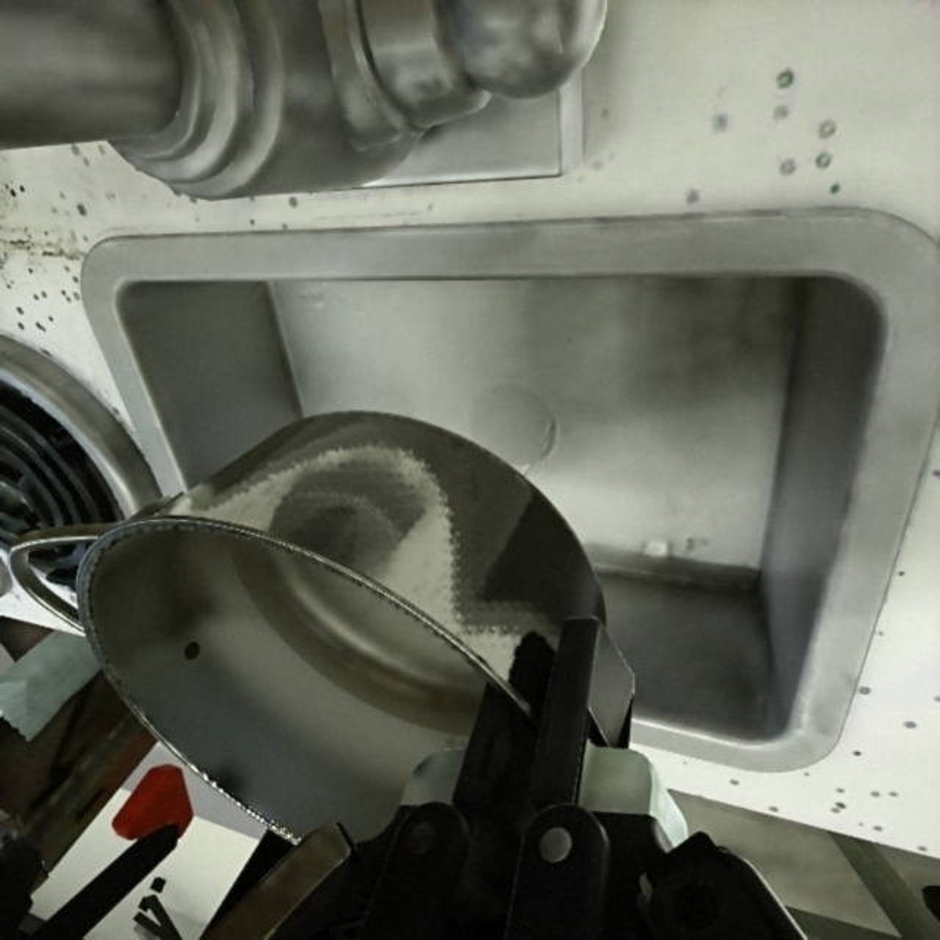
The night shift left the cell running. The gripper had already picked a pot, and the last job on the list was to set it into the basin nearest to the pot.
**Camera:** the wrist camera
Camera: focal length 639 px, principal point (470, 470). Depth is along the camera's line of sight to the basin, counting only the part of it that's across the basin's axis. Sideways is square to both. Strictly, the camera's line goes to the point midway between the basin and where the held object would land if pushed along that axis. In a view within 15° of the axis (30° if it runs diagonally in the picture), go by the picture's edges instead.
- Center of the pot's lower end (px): (420, 567)
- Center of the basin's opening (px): (446, 519)
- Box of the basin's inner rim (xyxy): [100, 273, 905, 755]
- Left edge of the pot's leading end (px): (277, 475)
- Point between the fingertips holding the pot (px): (568, 655)
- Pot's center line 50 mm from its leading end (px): (333, 703)
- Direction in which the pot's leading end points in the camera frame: [0.37, -0.55, 0.75]
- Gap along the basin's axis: 0.024 m
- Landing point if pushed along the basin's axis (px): (449, 521)
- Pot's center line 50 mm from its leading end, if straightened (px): (335, 699)
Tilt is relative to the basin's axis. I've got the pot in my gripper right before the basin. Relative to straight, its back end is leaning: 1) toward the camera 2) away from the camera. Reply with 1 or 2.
2
